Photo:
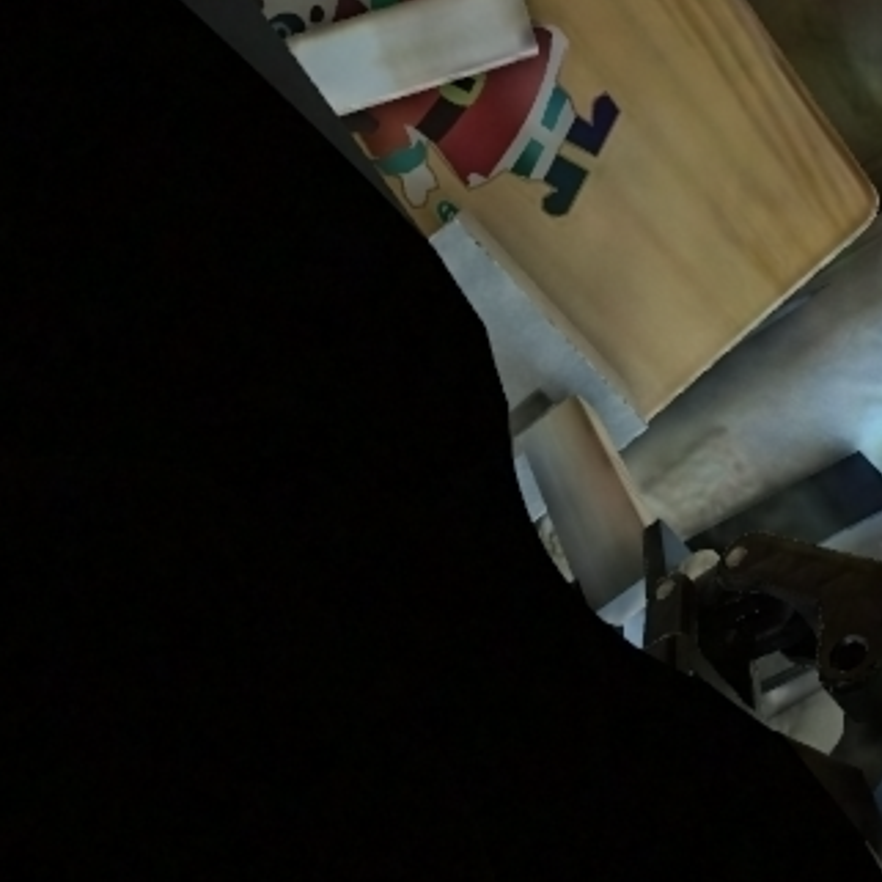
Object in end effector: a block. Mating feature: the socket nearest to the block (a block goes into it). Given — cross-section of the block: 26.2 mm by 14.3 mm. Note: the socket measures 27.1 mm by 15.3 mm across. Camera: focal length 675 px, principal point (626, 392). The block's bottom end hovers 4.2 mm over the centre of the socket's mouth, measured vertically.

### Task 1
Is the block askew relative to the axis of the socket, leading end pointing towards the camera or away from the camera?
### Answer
towards
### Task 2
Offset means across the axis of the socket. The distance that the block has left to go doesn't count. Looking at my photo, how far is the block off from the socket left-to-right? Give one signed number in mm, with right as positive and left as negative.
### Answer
+11.6 mm
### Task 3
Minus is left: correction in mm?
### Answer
-11.6 mm
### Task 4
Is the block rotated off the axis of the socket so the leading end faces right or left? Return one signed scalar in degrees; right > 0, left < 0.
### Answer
-14
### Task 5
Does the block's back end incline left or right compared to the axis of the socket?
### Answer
right
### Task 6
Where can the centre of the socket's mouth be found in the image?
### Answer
(525, 425)
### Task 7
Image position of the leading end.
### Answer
(557, 423)
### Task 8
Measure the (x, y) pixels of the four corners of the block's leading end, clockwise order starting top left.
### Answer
(517, 436), (574, 391), (596, 411), (541, 454)
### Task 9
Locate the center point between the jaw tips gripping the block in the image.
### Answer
(632, 577)
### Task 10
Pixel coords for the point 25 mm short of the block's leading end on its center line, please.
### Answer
(579, 472)
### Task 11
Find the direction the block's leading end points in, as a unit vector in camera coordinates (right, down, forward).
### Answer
[-0.37, -0.62, 0.69]
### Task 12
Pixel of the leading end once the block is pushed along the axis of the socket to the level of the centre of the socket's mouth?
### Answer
(556, 419)
